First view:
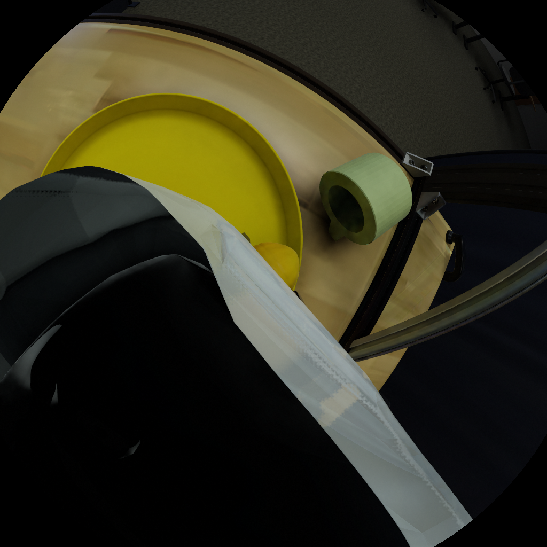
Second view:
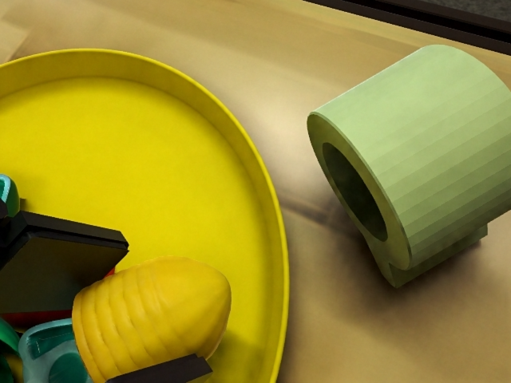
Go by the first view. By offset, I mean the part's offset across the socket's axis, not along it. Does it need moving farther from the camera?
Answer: Yes.
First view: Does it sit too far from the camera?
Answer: No.
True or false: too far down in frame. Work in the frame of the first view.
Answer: True
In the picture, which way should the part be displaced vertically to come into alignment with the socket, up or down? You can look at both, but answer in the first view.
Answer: Up
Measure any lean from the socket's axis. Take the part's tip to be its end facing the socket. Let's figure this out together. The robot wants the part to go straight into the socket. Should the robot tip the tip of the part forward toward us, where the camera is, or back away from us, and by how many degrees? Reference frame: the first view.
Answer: Forward toward us, 3 degrees.
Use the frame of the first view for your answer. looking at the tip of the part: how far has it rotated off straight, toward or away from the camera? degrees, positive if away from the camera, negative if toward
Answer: +3°
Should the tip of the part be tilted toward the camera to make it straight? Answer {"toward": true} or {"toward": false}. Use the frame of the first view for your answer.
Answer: {"toward": true}
